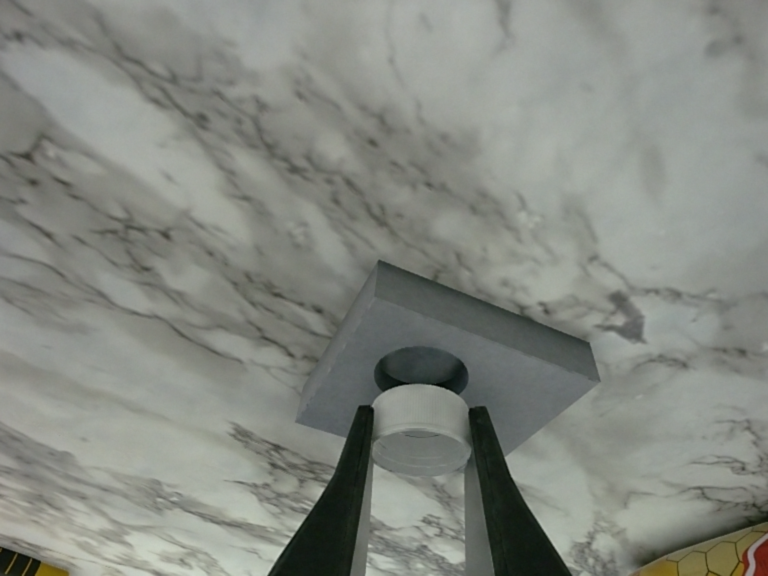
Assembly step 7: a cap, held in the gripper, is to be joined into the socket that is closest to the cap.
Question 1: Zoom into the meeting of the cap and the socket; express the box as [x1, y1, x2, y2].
[310, 290, 520, 500]
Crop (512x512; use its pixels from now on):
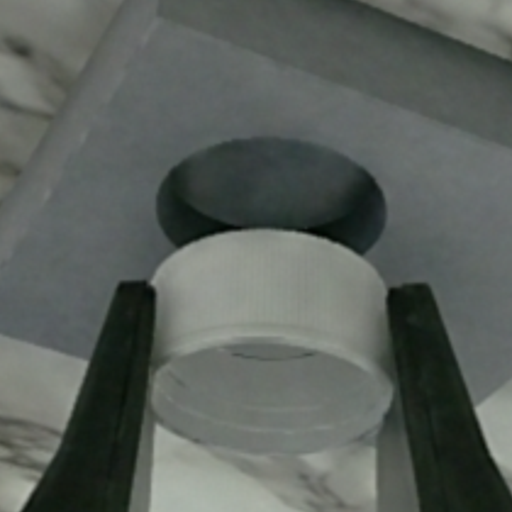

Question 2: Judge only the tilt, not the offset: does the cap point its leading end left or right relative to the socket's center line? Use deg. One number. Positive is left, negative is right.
0

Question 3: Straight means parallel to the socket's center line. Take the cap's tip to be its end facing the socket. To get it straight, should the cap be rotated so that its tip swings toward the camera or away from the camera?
Away from the camera

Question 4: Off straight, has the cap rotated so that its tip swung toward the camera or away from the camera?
Toward the camera

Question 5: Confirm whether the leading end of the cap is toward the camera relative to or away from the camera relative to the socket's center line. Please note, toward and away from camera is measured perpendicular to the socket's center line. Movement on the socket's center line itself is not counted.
Toward

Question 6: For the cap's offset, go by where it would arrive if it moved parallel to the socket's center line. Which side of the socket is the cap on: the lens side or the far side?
the lens side

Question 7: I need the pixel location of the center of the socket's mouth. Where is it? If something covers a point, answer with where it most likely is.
(270, 213)

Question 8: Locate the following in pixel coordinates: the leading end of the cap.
(268, 290)

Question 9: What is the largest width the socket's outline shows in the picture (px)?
232 px

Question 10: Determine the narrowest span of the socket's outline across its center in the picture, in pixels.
143 px

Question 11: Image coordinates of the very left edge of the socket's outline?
(155, 208)

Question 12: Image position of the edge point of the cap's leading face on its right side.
(386, 294)

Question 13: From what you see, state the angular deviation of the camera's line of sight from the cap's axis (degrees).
60°

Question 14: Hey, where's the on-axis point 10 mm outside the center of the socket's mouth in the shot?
(268, 274)

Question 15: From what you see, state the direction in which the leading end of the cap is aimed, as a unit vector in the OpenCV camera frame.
[0.06, -0.73, 0.68]

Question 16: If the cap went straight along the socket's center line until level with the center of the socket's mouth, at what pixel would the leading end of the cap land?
(270, 193)

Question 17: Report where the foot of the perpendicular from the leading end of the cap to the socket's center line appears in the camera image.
(267, 309)

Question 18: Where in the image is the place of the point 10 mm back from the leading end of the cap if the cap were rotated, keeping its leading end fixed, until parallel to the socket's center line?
(266, 360)
